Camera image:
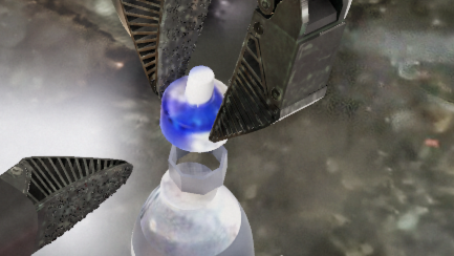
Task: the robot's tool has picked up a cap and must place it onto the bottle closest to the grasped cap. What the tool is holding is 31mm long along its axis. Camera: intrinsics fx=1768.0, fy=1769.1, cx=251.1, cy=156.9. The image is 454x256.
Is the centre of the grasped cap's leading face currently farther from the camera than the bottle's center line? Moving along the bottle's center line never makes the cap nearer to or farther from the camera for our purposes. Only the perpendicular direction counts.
yes
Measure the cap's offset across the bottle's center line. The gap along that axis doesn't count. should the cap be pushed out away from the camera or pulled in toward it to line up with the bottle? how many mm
pulled in toward the camera, 5.0 mm
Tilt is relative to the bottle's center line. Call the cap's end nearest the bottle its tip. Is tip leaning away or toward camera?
toward
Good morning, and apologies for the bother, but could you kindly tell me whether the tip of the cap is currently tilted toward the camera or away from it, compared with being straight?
Toward
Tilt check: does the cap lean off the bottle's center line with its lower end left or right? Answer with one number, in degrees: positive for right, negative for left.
-5.5
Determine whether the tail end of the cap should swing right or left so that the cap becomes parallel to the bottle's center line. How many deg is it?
left, 5.5°
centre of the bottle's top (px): (197, 155)
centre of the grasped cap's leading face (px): (196, 125)
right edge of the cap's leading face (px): (232, 125)
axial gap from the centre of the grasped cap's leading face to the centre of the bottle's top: 14.8 mm
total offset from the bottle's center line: 5.0 mm
